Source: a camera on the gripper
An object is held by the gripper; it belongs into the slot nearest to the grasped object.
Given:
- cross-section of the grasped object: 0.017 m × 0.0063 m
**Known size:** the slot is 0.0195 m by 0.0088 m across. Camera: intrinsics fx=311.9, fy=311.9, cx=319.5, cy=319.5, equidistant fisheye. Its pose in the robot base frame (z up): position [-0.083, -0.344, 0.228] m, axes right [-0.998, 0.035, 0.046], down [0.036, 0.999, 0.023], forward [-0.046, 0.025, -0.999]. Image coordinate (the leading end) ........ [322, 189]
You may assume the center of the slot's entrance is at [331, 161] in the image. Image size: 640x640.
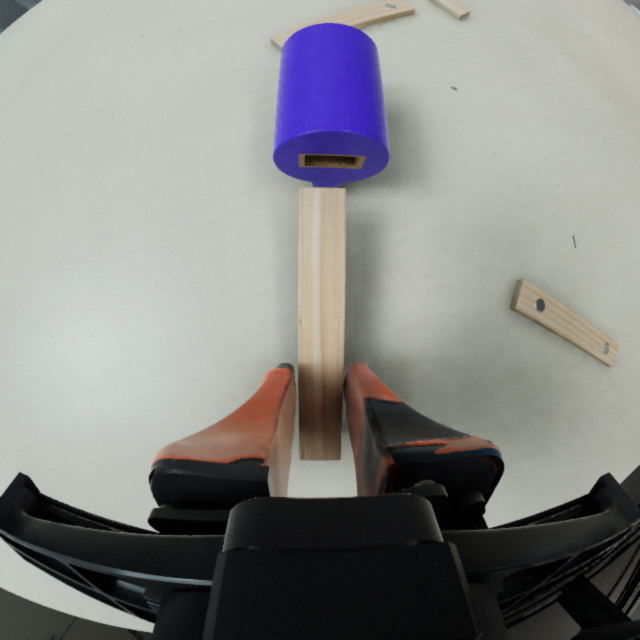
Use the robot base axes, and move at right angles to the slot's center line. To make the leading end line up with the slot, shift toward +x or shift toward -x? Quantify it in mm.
2.8 mm -x

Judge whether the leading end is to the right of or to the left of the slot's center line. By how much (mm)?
3.3 mm left

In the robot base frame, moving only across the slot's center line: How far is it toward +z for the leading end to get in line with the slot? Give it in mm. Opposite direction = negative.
6.1

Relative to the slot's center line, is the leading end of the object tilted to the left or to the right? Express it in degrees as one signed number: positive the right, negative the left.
1

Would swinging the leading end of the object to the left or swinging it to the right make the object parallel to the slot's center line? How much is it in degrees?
1° left

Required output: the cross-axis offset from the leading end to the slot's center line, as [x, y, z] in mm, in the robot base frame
[-2.8, 0.1, 6.1]

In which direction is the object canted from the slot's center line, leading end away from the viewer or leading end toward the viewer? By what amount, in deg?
6° toward

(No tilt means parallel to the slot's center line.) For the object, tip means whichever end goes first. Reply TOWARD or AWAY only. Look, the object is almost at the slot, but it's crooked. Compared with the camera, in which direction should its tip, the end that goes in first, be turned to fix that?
AWAY
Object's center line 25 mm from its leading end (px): [322, 254]
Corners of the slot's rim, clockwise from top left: [304, 155], [359, 157], [355, 167], [304, 166]

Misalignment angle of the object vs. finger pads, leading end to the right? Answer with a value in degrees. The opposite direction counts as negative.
0

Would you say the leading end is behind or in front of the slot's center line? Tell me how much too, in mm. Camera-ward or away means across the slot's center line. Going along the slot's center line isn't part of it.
5.9 mm behind

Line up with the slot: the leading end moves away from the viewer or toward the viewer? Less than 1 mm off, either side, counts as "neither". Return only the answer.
Toward

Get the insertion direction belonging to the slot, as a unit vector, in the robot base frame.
[-0.04, -1.00, 0.00]
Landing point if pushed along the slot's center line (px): [322, 168]
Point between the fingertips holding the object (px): [320, 382]
